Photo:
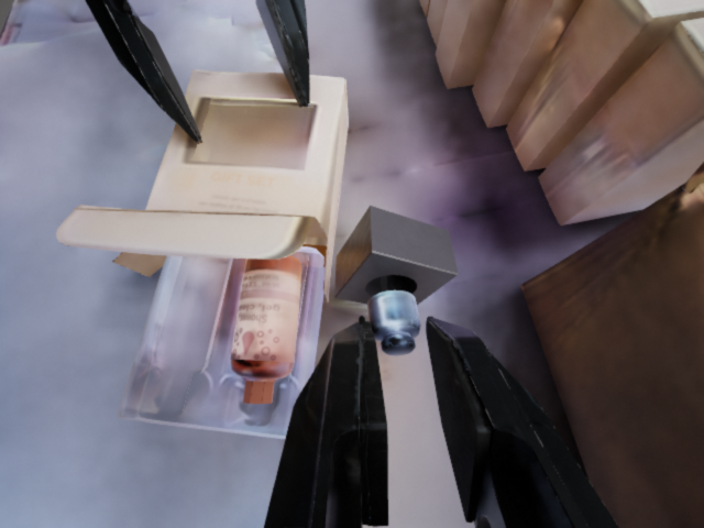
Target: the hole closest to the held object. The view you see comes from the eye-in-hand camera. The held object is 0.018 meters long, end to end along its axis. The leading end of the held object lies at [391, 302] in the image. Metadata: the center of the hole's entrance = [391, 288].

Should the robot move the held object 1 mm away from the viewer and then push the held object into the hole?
No. Tilt the held object's back end 4° to the left and 3° away from the viewer, pivoting on its leading end. Then make that move, and push it straight in.
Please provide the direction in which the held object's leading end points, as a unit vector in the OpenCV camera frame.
[-0.06, -0.79, 0.61]
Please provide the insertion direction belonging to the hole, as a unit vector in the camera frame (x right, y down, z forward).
[0.00, -0.83, 0.57]
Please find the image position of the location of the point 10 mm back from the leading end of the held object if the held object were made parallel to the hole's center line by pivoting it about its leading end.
[393, 328]
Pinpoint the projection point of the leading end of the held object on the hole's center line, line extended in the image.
[392, 303]
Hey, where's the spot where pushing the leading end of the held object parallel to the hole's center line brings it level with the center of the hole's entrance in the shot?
[390, 287]
